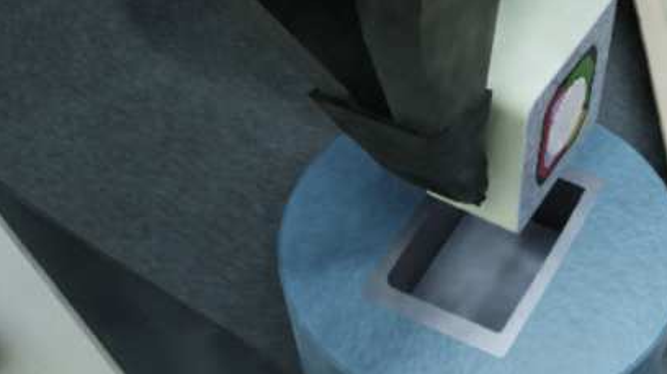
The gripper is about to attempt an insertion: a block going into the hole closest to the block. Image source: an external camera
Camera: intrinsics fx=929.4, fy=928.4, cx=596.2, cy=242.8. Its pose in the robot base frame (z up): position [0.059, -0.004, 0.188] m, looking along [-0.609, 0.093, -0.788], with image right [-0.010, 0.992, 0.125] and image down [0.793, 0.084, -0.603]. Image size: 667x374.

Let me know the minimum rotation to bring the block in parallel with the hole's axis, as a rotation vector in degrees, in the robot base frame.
[0, 0, 0]
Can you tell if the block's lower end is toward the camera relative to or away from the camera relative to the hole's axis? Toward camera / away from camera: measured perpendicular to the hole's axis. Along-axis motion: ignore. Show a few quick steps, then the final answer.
Lower end at (512, 158), hole at (489, 233)
Gap along the axis ≈ 14.7 mm
Pushed straight in, it lands at (509, 203)
Its miss has a component of 30.6 px away from the camera
Scale that way ≈ 3.62 px/mm
Offset = 30.6 / 3.62 = 8.5 mm
=> away
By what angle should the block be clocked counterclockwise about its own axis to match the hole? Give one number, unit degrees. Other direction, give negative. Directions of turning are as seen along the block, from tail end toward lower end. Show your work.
Across its lower end, its midline runs from (467, 138) to (558, 178)
Matched to the hole, that would run from (466, 139) to (559, 177)
So it's rolled about 2° clockwise
=> 2
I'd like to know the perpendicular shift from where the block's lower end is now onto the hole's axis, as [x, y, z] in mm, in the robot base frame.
[8.6, -3.7, 0.0]
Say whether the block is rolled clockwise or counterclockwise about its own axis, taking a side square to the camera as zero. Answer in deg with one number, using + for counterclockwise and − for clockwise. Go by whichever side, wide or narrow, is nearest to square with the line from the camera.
-24
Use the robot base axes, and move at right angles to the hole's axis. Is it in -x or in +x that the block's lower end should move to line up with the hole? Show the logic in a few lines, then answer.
Move right ≈ -3.8 mm, along [-0.02, 1.00, 0.00]
Move away from the camera ≈ -8.5 mm, along [-1.00, -0.02, 0.00]
x: -3.8 × -0.02 + -8.5 × -1.0 = 8.6 mm
=> +x
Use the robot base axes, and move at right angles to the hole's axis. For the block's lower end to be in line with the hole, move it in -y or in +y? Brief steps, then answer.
Move right ≈ -3.8 mm, along [-0.02, 1.00, 0.00]
Move away from the camera ≈ -8.5 mm, along [-1.00, -0.02, 0.00]
y: -3.8 × 1.0 + -8.5 × -0.02 = -3.6 mm
=> -y
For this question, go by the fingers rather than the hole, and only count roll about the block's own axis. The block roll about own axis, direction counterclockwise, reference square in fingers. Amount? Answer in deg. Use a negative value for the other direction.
5
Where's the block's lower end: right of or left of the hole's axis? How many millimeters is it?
3.8 mm right
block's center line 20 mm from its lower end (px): (518, 87)
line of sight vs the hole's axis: 38 degrees
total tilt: 0 degrees
